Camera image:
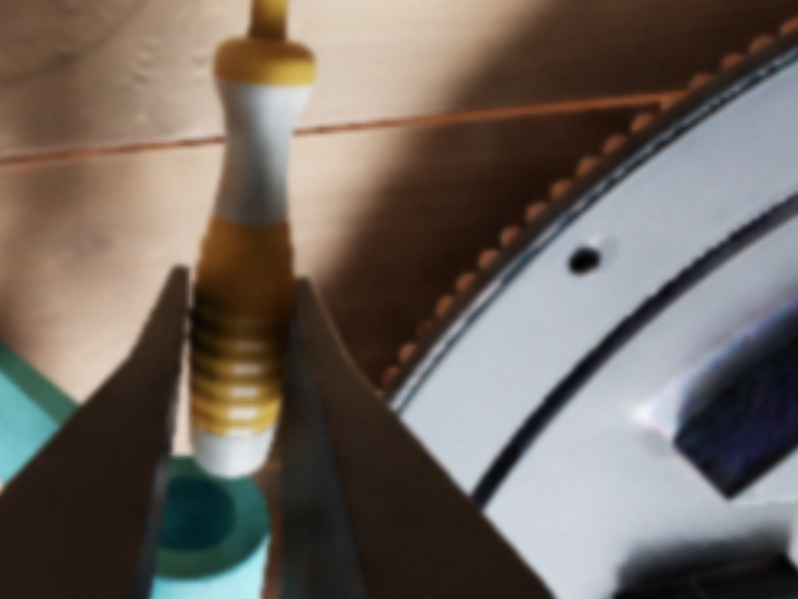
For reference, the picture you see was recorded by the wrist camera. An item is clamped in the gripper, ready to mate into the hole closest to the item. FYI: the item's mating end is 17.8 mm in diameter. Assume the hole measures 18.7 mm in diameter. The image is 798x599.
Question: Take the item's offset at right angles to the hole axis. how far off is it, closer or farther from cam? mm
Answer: farther, 4 mm
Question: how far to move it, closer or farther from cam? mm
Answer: closer, 4 mm
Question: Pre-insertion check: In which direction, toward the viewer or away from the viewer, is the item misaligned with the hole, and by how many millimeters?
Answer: Away from the viewer, 4 mm
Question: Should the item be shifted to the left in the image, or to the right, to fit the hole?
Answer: It should be shifted to the left.
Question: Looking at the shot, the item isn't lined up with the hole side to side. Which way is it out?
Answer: Right
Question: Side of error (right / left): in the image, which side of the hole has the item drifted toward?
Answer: Right
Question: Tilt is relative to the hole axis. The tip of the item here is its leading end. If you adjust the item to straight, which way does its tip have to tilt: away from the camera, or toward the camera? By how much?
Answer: Away from the camera, 9 degrees
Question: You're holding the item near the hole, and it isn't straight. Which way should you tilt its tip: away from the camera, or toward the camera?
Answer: away
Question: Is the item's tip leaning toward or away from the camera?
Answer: It's leaning toward the camera.
